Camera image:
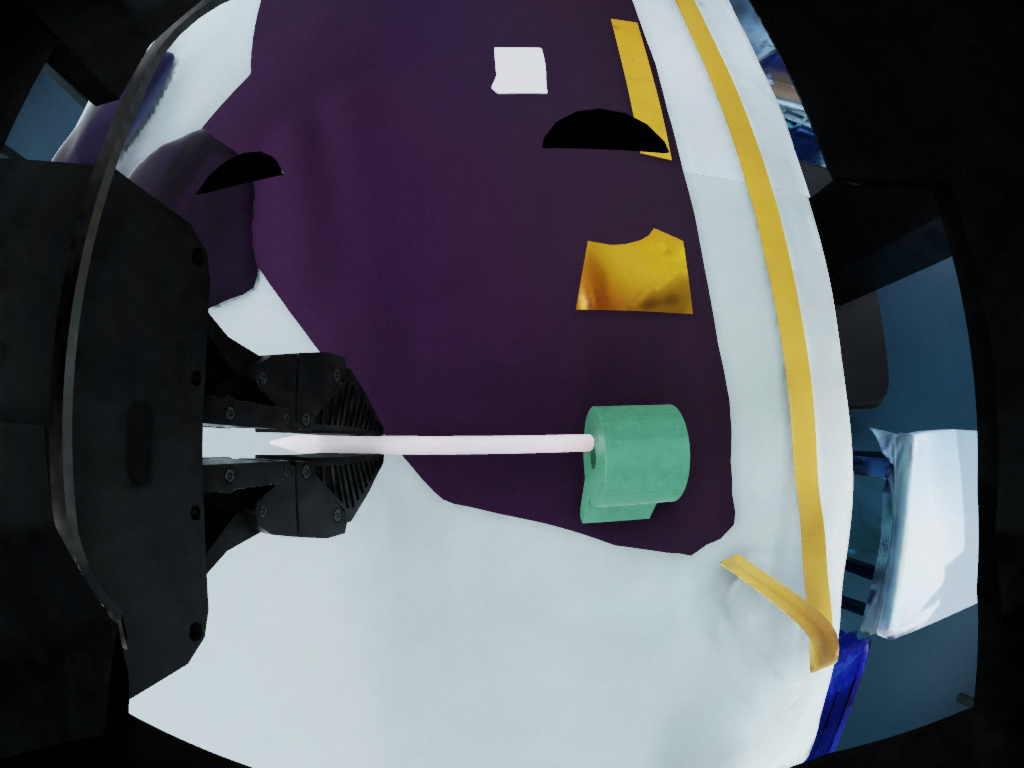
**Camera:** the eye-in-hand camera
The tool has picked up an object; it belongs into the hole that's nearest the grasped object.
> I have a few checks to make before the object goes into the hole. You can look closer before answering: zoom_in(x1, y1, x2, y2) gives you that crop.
zoom_in(530, 380, 630, 480)
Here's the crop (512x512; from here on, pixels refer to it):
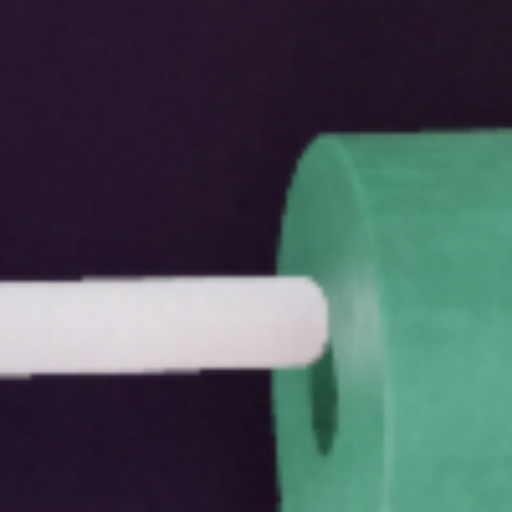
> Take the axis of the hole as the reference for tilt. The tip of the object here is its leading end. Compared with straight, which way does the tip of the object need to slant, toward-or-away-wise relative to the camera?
Toward the camera
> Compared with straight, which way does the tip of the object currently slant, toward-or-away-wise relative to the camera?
Away from the camera
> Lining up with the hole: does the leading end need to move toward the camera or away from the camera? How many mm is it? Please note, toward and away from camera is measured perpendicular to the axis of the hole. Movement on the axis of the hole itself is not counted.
Hard to tell from this view: probably between 0 mm and 11 mm away. I'd look again from closer, or from another side.
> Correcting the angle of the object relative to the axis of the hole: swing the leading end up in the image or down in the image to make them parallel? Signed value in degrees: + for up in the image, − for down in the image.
0
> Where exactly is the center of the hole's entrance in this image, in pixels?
[323, 393]
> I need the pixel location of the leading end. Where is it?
[314, 320]
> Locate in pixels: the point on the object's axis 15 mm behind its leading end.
[166, 324]
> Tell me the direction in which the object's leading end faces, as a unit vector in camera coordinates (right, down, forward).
[0.98, 0.01, 0.19]
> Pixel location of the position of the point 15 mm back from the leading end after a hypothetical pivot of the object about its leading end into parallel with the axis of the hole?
[161, 325]
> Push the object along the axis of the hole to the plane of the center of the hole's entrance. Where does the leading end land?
[325, 320]
